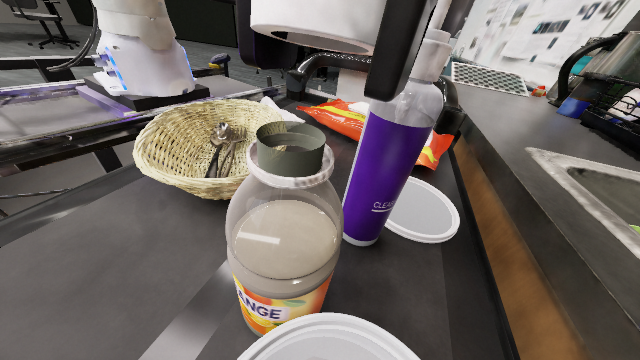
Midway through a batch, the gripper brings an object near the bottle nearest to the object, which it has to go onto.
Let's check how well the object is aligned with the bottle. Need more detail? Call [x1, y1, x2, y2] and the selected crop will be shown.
[130, 0, 480, 350]
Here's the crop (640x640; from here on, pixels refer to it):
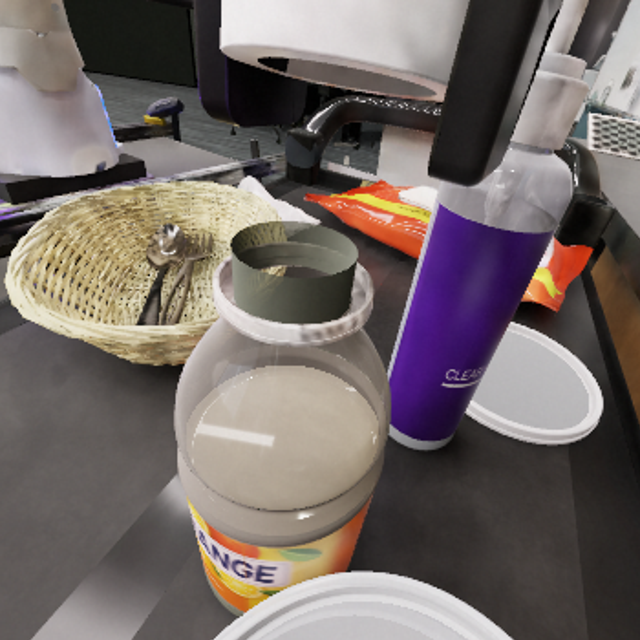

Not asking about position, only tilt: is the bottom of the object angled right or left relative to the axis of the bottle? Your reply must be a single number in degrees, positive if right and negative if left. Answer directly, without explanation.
-2

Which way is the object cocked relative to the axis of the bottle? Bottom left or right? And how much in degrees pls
2° left

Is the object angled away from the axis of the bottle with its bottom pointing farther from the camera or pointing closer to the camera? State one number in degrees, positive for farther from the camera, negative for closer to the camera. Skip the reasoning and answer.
-8

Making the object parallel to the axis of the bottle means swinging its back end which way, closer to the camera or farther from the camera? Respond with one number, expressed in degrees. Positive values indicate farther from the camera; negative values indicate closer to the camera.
-8

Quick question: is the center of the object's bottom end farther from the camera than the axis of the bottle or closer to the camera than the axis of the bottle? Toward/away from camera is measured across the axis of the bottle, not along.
Closer

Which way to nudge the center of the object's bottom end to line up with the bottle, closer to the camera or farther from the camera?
Farther
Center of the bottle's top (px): (297,277)
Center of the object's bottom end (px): (348,79)
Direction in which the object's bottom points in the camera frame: [-0.16, 0.86, 0.48]
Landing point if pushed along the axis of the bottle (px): (323,298)
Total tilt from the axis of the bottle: 9°
